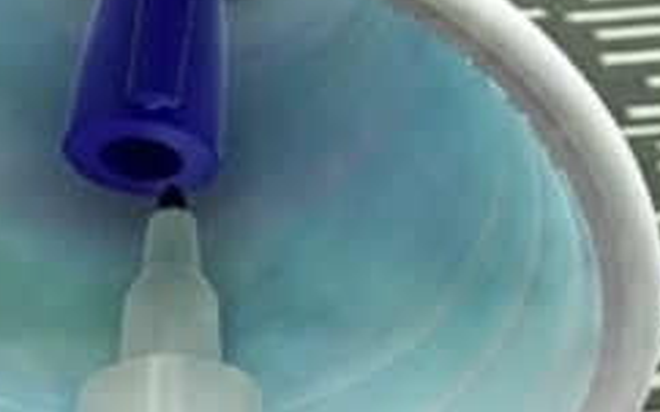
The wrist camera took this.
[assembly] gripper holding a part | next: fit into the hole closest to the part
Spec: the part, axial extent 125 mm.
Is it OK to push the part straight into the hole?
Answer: Not yet. Tilt the part's rear end 3 degrees left and 10 degrees to the far side, pivoting on its leading end. Shift the part 0.0047 m left and 0.0036 m to the far side. Then slide it straight in.
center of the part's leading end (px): [172, 184]
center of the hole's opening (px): [141, 158]
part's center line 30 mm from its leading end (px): [171, 344]
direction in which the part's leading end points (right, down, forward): [0.03, -0.67, 0.74]
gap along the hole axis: 0.0074 m
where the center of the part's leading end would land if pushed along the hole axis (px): [176, 145]
